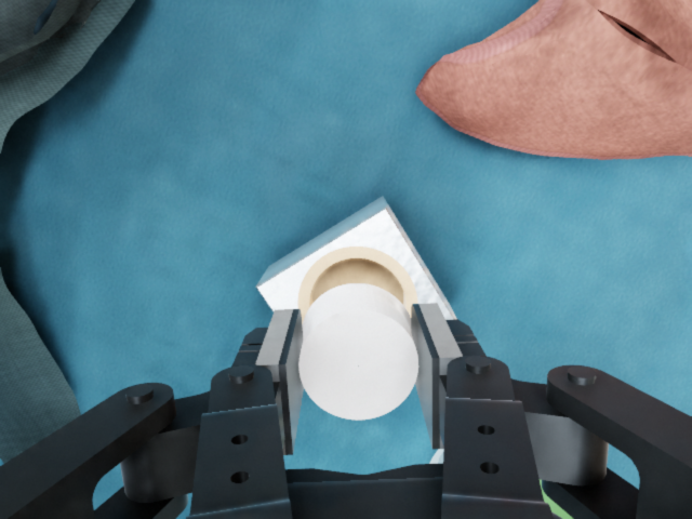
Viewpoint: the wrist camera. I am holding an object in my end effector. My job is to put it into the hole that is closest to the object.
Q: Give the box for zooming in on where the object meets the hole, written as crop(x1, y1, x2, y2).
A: crop(240, 190, 450, 400)
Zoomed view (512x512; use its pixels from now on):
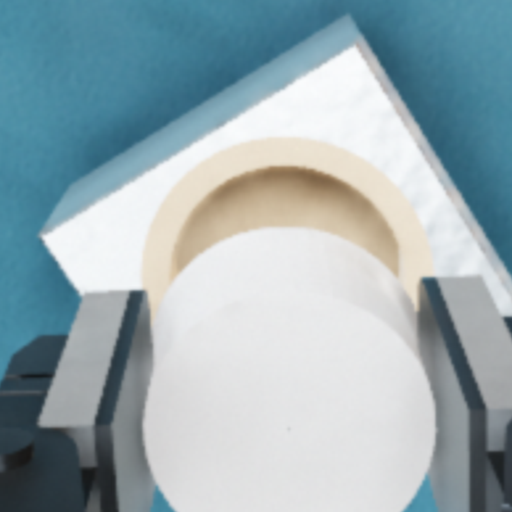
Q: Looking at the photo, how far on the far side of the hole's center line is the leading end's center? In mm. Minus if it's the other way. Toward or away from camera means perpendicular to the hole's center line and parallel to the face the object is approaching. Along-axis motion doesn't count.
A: -2
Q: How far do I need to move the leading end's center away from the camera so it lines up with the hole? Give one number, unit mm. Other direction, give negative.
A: 2
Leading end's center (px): [287, 362]
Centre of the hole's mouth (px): [287, 281]
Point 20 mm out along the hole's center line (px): [286, 330]
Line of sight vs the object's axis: 22°
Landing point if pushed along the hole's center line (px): [289, 269]
